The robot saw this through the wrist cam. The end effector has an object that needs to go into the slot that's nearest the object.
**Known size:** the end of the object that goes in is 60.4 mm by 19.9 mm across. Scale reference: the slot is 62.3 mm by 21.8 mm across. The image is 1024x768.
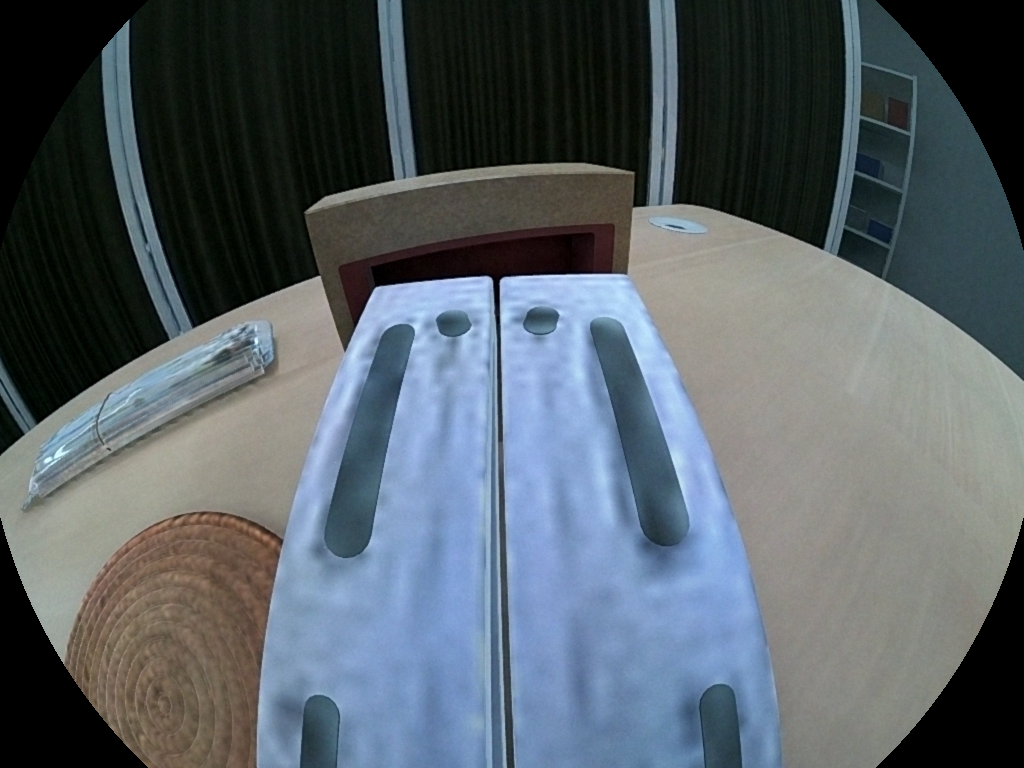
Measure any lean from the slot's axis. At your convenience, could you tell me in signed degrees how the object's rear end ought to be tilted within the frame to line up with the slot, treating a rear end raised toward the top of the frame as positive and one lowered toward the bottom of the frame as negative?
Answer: +9°
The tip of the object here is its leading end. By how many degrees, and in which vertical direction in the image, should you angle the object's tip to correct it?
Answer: 9° down
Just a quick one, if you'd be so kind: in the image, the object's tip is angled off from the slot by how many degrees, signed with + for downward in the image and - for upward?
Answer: -9°
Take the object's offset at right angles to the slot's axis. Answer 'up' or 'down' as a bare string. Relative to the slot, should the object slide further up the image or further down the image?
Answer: up
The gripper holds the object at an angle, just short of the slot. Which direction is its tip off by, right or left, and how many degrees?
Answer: Right, 15 degrees
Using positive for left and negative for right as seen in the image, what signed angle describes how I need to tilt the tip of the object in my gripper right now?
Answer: 15°
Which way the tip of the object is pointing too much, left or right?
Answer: It points too much to the right.
